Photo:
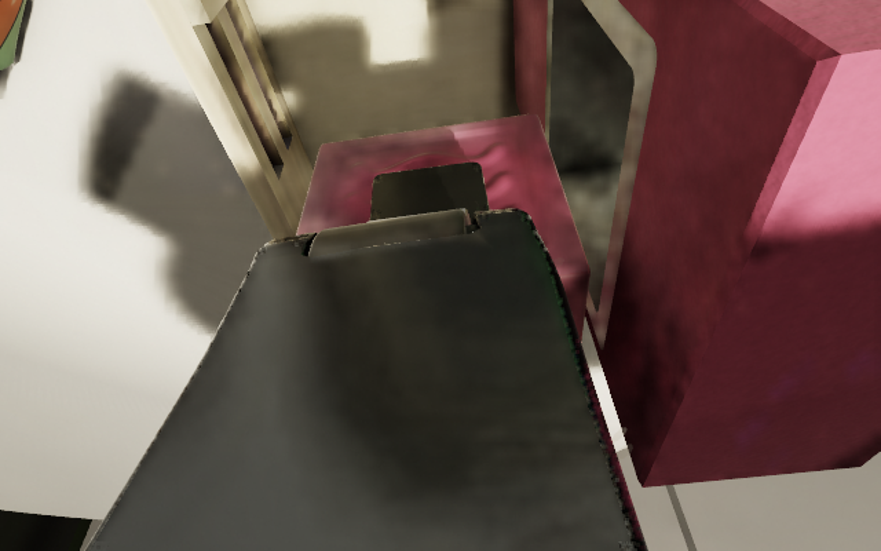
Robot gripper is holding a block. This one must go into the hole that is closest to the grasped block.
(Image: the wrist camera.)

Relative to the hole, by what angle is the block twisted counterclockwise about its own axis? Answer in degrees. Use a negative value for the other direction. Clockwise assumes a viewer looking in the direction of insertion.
0
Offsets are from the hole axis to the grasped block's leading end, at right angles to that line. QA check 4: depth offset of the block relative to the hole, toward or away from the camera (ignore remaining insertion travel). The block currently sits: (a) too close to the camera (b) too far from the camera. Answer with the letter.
b
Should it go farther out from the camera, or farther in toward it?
Farther in toward the camera, 5 mm.
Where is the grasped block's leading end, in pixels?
x=558, y=266
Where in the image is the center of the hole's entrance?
x=576, y=141
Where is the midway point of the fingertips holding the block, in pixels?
x=445, y=265
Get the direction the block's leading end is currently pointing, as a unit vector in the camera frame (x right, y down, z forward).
[0.99, -0.11, -0.08]
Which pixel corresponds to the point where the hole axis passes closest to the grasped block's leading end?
x=548, y=145
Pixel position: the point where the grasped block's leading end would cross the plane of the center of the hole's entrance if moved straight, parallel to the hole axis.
x=583, y=263
